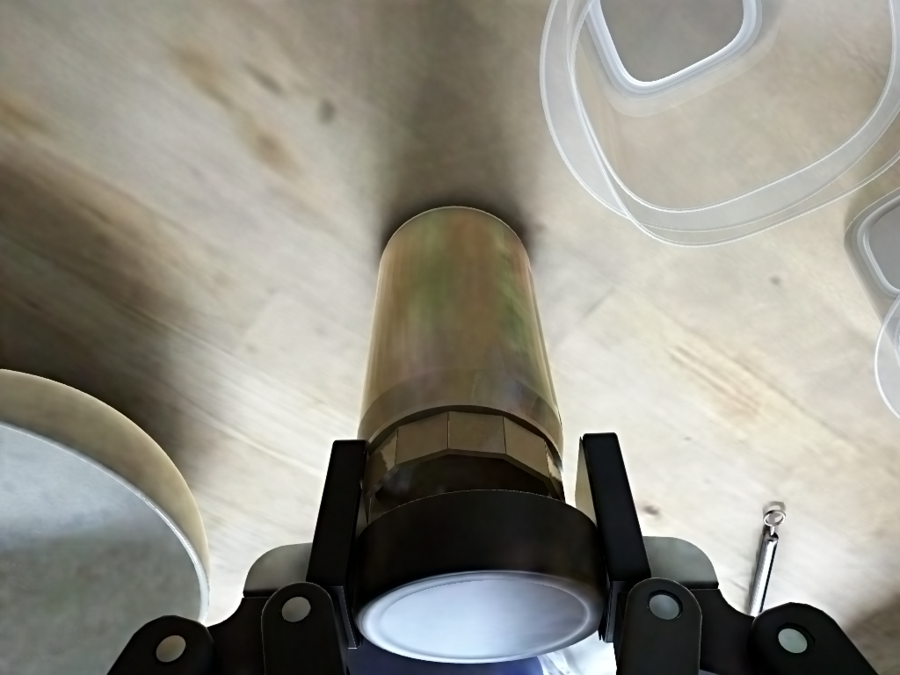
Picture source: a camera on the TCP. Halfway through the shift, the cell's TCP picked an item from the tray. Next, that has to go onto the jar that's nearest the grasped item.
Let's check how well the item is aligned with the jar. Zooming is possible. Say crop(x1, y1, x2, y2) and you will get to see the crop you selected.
crop(310, 245, 740, 675)
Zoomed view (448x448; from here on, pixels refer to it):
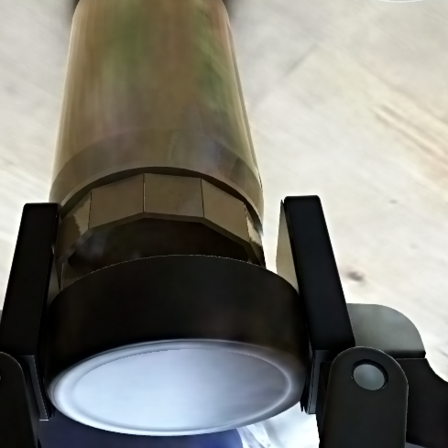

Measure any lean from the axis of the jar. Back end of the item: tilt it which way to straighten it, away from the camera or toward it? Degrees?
Toward the camera, 11.8°

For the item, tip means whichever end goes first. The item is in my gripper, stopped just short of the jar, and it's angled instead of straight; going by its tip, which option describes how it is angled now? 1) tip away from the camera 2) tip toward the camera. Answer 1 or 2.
2

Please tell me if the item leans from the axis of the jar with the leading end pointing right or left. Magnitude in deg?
1.7° left

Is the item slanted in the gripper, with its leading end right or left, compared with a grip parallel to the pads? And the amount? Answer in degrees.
1.5° left

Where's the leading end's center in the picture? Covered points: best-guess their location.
[174, 315]

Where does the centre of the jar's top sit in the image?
[158, 291]

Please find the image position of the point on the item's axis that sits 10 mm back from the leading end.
[177, 367]

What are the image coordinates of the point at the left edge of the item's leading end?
[47, 321]

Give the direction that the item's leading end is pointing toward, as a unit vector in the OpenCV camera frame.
[-0.03, -0.73, 0.68]

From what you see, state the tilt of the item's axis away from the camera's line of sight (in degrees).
63.3

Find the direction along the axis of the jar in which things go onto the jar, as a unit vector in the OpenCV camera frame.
[0.00, -0.58, 0.81]

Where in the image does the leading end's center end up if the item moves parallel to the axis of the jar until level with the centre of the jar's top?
[173, 291]
